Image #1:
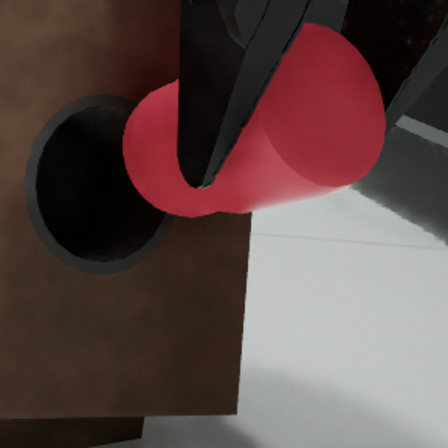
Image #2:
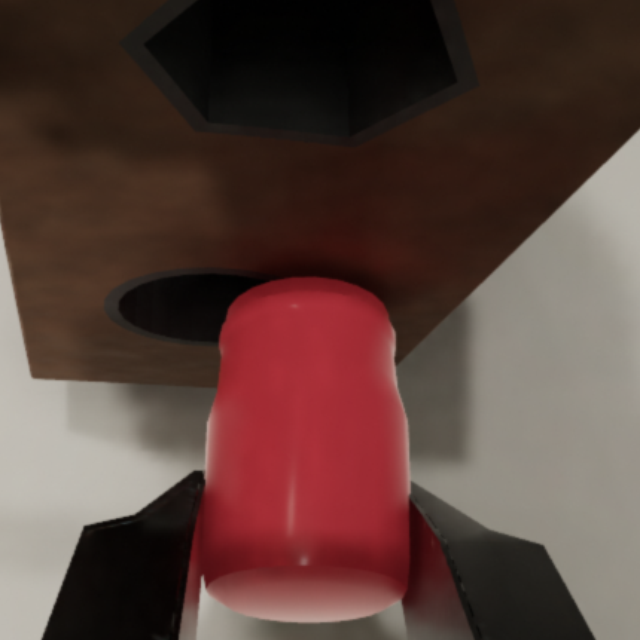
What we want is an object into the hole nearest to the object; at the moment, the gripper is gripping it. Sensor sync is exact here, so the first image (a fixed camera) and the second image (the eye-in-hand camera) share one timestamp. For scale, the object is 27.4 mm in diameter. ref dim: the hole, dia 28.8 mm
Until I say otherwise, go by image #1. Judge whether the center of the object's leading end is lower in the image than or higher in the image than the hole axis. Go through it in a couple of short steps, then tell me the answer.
Leading end at [176, 153], hole at [105, 183]
Gap along the axis ≈ 3.3 mm
Pushed straight in, it lands at [166, 153]
Its miss has a component of 30.8 px toward the top of the picture
Scale that way ≈ 5.31 px/mm
Offset = 30.8 / 5.31 = 5.8 mm
Answer: higher

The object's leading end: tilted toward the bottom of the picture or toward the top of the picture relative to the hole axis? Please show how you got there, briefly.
Leading end at [176, 153]
30 mm back along its center line: [278, 118]
If it were straight, that would be at [283, 151]
The difference has a component of 33.2 px toward the top of the picture
At about 6.15 px/mm, that's 33.2 / 6.15 = 5.4 mm
Its tail end leans asin(5.4 / 30) = 10° that way, so its leading end points toward the bottom of the picture
Answer: down

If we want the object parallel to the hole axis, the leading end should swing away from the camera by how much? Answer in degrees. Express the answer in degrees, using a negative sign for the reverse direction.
-1

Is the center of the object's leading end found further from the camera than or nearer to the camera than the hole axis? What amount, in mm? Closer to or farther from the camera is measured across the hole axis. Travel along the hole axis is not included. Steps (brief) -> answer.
Image #1: leading end at [176, 153], hole at [105, 183]
Image #2: leading end at [307, 321], hole at [214, 311]
Let g be the gap along the axis, d the offset away from image #1's camera, and s the offset downward in image #1
s ≈ -5.8 mm
In image #1 it looks 13.1 mm out along the axis: 0.51 g + 0.86 d + 0.03 s = 13.1
In image #2 it looks 1.0 mm out along the axis: 0.93 g + 0.36 s = 1.0
Solving: g = 3.3 mm, d = 13.5 mm
Answer: further, 13.5 mm
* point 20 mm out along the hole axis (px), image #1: [167, 185]
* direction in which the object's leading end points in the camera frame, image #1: [-0.48, 0.26, 0.84]
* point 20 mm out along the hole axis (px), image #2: [210, 439]
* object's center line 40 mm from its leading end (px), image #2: [306, 589]
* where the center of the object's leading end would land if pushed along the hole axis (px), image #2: [307, 300]
